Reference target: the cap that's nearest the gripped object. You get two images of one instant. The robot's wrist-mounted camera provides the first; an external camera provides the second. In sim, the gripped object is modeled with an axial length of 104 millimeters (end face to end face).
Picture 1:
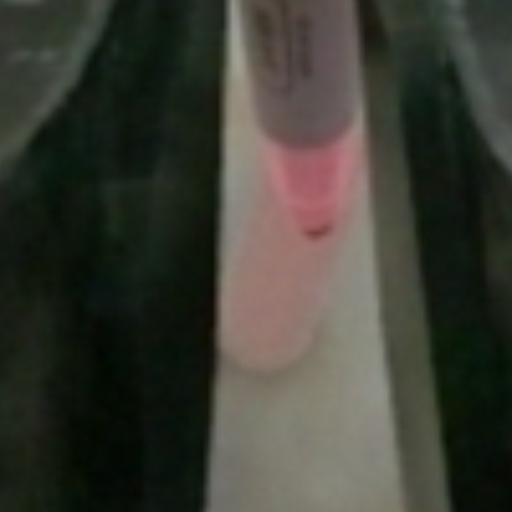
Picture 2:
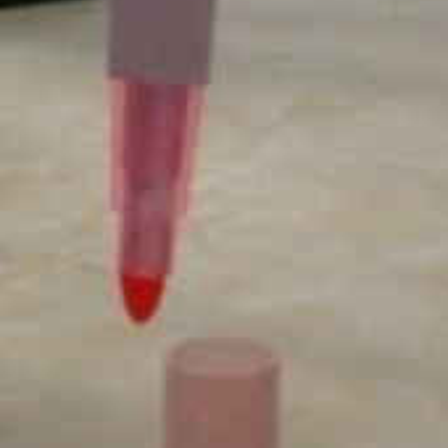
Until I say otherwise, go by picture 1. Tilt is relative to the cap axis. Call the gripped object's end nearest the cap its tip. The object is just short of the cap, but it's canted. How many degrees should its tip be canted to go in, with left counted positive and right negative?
+11.6°
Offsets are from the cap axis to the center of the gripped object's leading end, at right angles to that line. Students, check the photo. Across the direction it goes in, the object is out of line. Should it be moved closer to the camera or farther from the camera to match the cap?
Farther
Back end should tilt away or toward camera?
away
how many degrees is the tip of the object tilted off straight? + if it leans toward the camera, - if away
-4.1°
